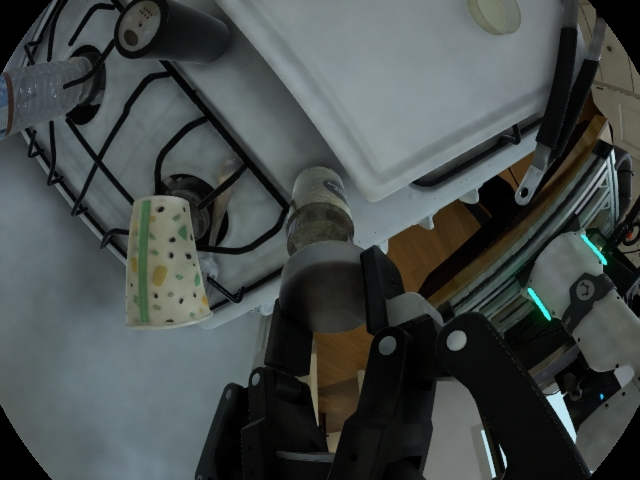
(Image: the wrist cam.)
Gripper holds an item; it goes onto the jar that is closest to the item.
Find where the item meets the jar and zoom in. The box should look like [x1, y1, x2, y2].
[260, 130, 460, 330]
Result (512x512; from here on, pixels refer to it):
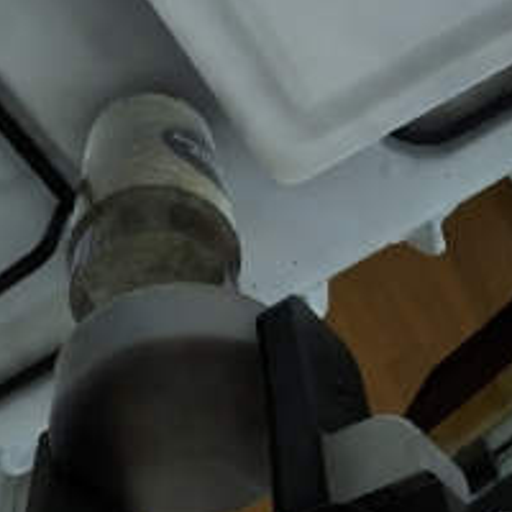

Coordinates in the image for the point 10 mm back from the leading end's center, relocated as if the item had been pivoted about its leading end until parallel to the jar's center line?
[183, 429]

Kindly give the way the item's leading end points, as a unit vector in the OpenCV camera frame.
[-0.01, -0.53, 0.85]

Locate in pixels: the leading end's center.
[180, 388]

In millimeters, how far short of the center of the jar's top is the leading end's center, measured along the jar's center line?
32.7 mm

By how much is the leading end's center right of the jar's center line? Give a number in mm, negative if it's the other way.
4.5

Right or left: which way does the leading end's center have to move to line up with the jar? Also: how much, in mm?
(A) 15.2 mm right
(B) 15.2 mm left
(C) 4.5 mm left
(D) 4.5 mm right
C

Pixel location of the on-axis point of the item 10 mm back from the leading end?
[183, 427]

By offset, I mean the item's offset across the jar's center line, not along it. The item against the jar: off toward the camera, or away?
toward the camera

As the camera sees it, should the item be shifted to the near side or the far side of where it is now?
the far side

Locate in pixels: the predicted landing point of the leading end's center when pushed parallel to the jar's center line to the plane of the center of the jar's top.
[173, 284]

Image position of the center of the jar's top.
[154, 300]
